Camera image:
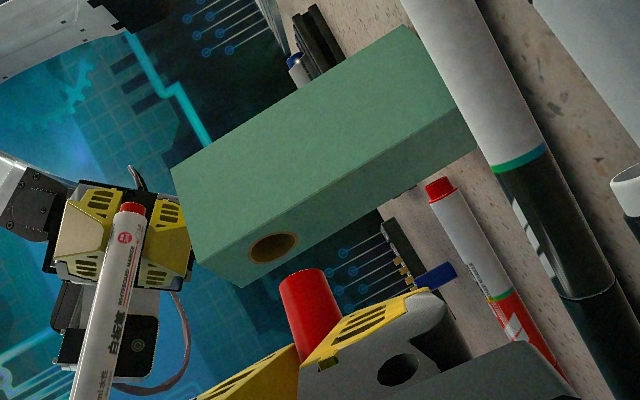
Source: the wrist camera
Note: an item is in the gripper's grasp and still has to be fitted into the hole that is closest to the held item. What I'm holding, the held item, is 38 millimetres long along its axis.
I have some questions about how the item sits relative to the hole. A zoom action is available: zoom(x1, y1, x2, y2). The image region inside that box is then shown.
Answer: zoom(180, 120, 390, 330)
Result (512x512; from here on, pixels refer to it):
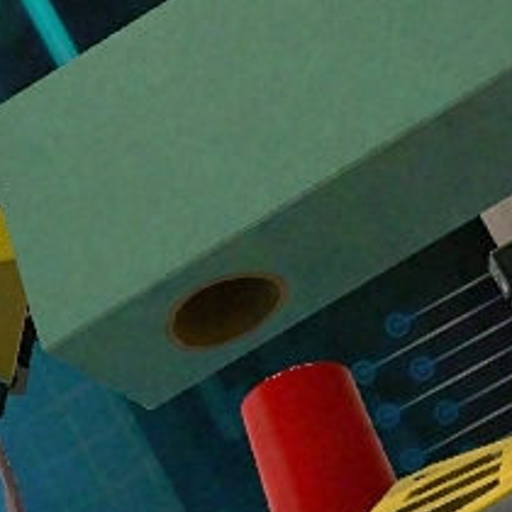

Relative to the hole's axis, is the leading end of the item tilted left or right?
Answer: right

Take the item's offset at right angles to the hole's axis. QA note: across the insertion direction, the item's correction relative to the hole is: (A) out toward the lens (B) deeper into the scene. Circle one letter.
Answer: B

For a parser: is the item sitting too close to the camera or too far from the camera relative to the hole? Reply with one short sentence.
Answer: It is too close to the camera.

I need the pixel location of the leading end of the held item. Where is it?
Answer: (296, 393)

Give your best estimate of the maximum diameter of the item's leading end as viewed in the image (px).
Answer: 116 px

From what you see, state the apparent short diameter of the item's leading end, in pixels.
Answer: 50 px

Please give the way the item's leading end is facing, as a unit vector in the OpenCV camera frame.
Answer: [-0.33, -0.75, 0.57]

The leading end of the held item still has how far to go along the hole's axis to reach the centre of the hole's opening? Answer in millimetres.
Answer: 21 mm

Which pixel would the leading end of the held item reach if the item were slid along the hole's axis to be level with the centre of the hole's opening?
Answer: (241, 270)
